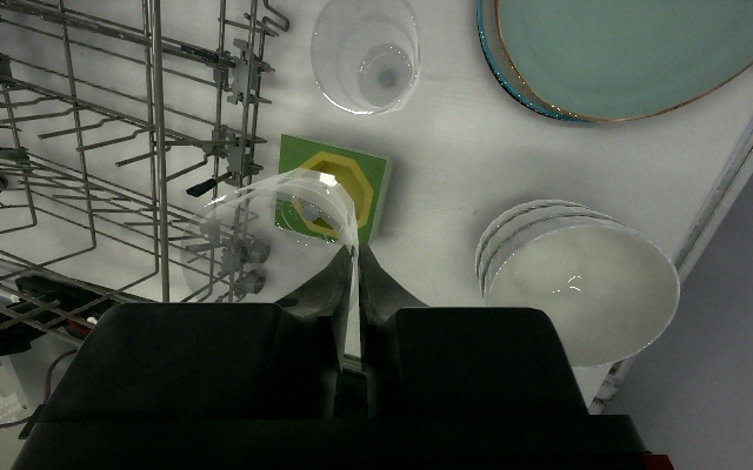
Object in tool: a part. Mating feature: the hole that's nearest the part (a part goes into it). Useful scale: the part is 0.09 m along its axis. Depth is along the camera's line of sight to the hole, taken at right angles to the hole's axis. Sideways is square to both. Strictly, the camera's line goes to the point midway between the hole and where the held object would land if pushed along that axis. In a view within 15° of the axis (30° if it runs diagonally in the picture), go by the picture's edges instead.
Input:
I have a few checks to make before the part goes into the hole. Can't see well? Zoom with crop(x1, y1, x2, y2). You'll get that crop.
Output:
crop(80, 0, 440, 360)
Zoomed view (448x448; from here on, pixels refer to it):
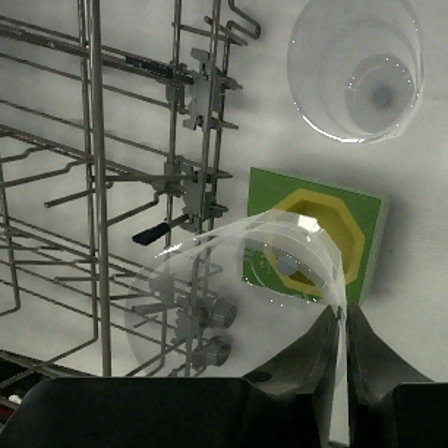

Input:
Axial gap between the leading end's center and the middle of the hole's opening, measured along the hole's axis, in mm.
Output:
Can't tell exactly at this size: probably 46 to 76 mm. A closer look would help.

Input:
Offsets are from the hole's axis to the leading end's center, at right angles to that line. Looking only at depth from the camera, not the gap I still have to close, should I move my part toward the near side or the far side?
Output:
Toward the far side.

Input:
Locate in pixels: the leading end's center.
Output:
(288, 262)

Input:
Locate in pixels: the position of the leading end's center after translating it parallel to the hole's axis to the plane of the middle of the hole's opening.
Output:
(327, 241)

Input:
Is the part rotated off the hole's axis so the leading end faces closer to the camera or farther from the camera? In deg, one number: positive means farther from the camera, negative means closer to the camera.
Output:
+9

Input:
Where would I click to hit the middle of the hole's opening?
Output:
(311, 245)

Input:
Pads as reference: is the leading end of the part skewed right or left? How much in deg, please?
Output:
2° right

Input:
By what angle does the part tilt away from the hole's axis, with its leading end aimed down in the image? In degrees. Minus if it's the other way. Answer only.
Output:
-11

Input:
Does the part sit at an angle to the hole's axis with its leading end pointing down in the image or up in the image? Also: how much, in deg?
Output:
11° up

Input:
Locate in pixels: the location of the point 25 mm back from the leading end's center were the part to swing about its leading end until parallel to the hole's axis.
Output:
(268, 272)

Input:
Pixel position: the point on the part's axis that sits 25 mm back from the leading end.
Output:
(279, 277)

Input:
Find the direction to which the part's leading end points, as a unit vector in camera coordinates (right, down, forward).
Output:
[-0.01, -0.43, 0.90]
